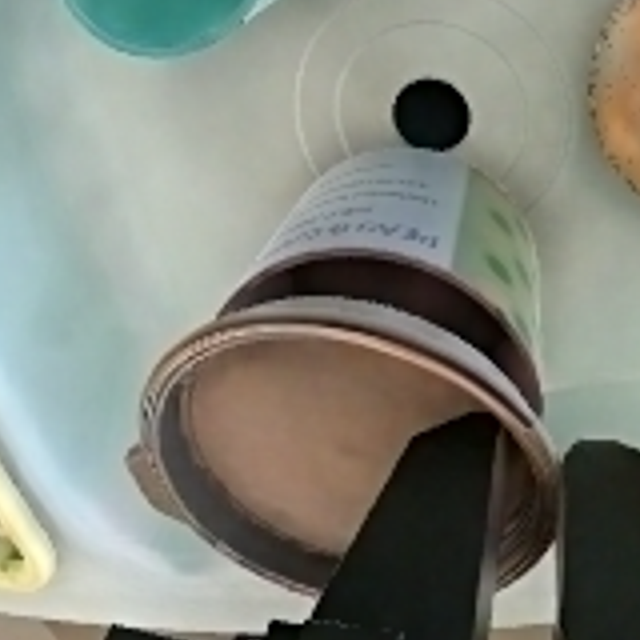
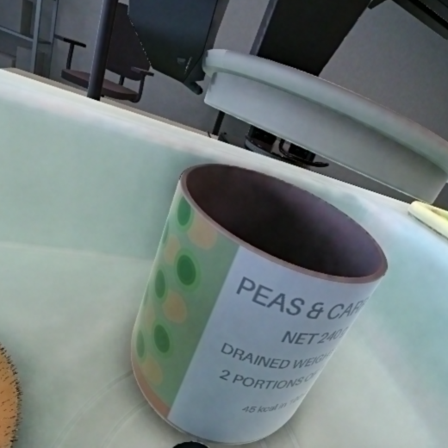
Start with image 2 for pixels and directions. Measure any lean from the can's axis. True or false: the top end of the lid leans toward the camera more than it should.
False
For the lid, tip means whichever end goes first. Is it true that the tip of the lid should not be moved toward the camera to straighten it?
Yes
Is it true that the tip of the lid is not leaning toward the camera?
No
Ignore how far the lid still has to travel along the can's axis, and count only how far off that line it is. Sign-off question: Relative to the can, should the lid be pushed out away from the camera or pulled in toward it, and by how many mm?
Out away from the camera, 5.6 mm
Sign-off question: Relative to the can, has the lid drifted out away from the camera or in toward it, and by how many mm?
In toward the camera, 5.6 mm
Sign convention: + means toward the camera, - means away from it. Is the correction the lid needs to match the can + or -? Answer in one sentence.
The correction is -.
